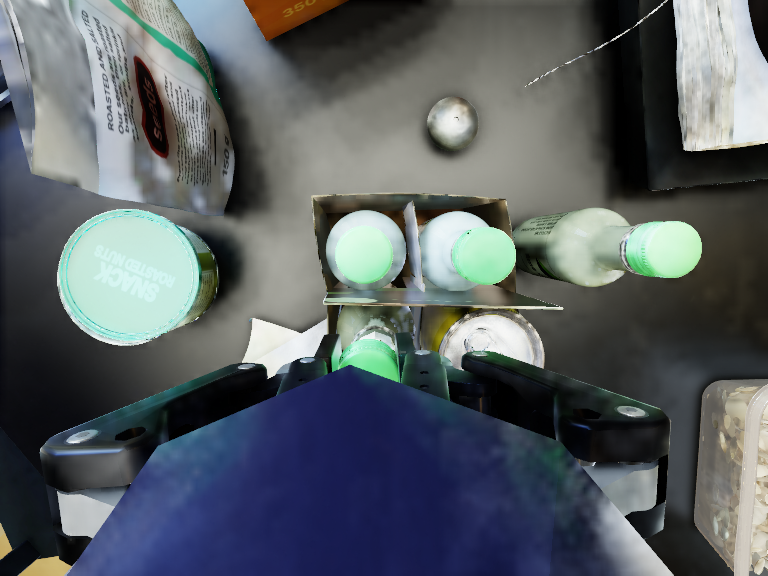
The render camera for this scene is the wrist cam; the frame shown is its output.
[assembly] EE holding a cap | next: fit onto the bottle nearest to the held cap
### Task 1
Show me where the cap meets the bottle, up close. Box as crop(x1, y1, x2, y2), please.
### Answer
crop(310, 310, 410, 410)
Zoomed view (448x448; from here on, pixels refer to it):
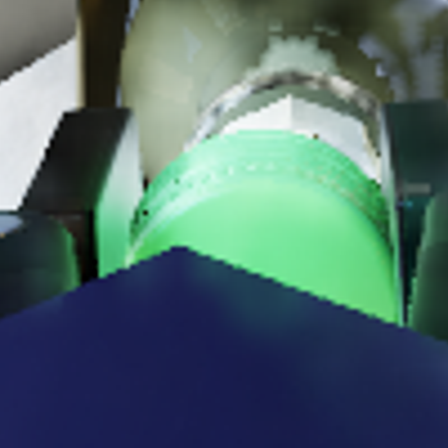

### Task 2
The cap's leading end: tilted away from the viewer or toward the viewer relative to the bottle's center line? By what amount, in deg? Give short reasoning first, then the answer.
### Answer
Leading end at (263, 259)
10 mm back along its center line: (262, 293)
If it were straight, that would be at (261, 293)
The difference has a component of 0.1 px toward the viewer
At about 10.99 px/mm, that's 0.1 / 10.99 = 0.0 mm
Its rear end leans asin(0.0 / 10) = 0° that way
So: 0°

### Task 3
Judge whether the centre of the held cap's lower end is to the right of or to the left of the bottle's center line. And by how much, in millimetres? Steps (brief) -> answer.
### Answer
Leading end at (263, 259), bottle at (295, 225)
Gap along the axis ≈ 12.8 mm
Pushed straight on, it lands at (265, 221)
Its miss has a component of 29.8 px to the left
Scale that way ≈ 9.96 px/mm
Offset = 29.8 / 9.96 = 3.0 mm
So: Left, 3.0 mm

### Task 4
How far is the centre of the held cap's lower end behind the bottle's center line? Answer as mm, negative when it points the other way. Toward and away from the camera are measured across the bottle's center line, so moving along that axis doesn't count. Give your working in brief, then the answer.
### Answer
Leading end at (263, 259), bottle at (295, 225)
Gap along the axis ≈ 12.8 mm
Pushed straight on, it lands at (265, 221)
Its miss has a component of 2.7 px toward the viewer
Scale that way ≈ 9.71 px/mm
Offset = 2.7 / 9.71 = 0.3 mm
So: -0.3

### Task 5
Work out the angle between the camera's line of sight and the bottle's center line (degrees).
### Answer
16°

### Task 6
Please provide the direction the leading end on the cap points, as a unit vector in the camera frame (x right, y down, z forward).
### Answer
[-0.03, -0.11, 0.99]

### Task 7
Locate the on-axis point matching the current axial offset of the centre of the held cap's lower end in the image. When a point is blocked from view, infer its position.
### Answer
(295, 263)
